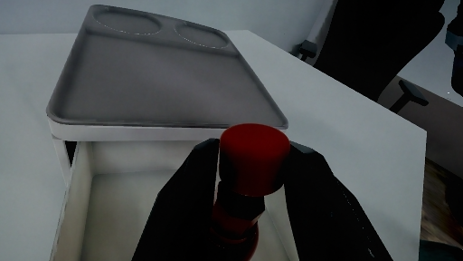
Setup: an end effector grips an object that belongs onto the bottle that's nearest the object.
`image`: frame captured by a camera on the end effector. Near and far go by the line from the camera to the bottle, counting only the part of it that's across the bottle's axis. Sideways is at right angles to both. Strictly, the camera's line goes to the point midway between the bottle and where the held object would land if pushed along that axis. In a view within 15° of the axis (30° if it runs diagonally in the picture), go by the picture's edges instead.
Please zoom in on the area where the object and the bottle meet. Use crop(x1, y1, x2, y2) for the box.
crop(140, 90, 300, 250)
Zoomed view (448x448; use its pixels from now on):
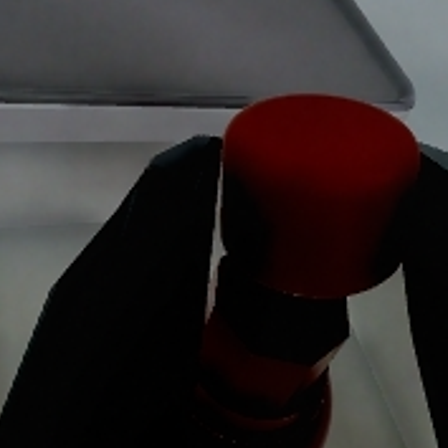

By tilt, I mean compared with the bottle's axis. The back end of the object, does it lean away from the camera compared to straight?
Yes

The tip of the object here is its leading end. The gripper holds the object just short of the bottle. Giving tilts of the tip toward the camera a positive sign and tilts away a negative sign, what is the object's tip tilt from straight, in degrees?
+7°

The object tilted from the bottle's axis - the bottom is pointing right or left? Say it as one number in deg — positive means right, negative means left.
19

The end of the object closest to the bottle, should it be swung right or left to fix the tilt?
It should be swung left.

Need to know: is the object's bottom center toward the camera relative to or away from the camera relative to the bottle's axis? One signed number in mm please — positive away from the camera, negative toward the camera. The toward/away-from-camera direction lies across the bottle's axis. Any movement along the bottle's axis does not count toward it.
6

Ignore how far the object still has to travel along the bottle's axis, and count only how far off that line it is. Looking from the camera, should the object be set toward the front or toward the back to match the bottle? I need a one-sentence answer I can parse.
It should be set toward the front.
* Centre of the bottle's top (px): [284, 295]
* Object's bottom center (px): [311, 235]
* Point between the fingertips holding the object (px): [313, 150]
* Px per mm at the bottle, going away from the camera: 4.7
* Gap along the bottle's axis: 10 mm
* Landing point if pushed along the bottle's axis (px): [292, 269]
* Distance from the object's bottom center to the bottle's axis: 6 mm
